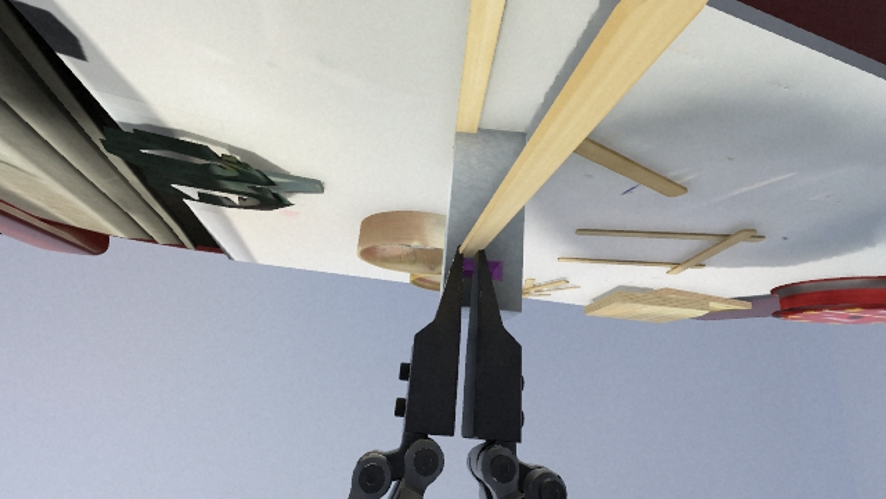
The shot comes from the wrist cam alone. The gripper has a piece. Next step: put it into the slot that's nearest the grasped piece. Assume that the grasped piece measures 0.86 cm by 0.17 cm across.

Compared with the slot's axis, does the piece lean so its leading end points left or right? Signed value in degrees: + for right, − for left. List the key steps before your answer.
Leading end at [467, 254]
50 mm back along its center line: [501, 210]
If it were straight, that would be at [487, 202]
The difference has a component of 13.6 px right
At about 4.18 px/mm, that's 13.6 / 4.18 = 3.3 mm
Its tail end leans asin(3.3 / 50) = 4° that way, so its leading end points left
Final answer: -4
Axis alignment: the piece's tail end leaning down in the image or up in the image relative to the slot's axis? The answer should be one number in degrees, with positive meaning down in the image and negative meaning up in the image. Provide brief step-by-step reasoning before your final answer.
Leading end at [467, 254]
50 mm back along its center line: [501, 210]
If it were straight, that would be at [487, 202]
The difference has a component of 8.2 px down in the image
At about 3.95 px/mm, that's 8.2 / 3.95 = 2.1 mm
Its tail end leans asin(2.1 / 50) = 2° that way, so its leading end points up in the image
Final answer: 2
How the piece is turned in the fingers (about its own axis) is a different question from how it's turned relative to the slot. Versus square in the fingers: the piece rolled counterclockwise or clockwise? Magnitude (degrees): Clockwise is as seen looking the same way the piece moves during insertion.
Counterclockwise, 21°
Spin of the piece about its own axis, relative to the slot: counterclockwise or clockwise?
Counterclockwise
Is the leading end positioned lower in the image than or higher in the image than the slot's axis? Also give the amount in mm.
Higher, 4.0 mm
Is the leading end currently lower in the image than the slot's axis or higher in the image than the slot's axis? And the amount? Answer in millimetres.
Higher, 4.0 mm
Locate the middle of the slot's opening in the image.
[481, 269]
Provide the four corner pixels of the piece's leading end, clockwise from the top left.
[455, 255], [477, 250], [478, 254], [456, 259]
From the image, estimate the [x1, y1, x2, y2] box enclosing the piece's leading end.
[455, 250, 478, 259]
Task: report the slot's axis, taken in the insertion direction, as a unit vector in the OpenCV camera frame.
[-0.04, 0.26, 0.96]
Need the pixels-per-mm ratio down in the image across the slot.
2.7
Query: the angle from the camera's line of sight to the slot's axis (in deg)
15°
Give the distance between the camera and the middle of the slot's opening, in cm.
15.0 cm
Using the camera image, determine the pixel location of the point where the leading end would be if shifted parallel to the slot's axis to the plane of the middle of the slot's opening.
[465, 258]
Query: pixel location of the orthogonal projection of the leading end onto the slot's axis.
[483, 265]
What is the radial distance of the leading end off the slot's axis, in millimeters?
7.1 mm
